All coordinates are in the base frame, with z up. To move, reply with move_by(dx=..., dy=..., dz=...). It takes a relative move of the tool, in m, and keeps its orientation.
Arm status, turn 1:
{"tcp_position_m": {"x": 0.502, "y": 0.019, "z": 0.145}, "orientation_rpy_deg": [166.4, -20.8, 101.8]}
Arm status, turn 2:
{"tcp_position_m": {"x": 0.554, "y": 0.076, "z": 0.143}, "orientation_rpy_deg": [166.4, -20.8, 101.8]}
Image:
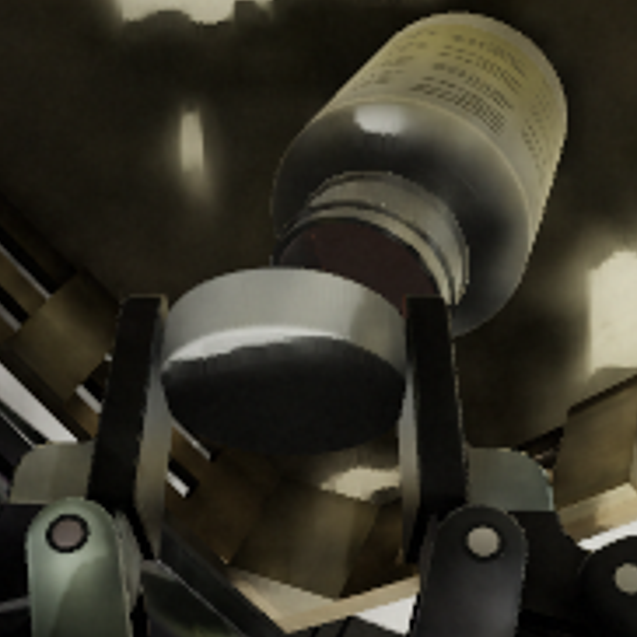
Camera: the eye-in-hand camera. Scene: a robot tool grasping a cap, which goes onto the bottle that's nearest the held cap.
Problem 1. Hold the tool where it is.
move_by(dx=0.000, dy=0.000, dz=0.000)

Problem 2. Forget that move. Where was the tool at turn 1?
{"x": 0.502, "y": 0.019, "z": 0.145}

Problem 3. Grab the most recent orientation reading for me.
[166.4, -20.8, 101.8]

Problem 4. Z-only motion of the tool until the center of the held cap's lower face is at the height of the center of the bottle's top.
move_by(dx=0.000, dy=0.000, dz=-0.024)
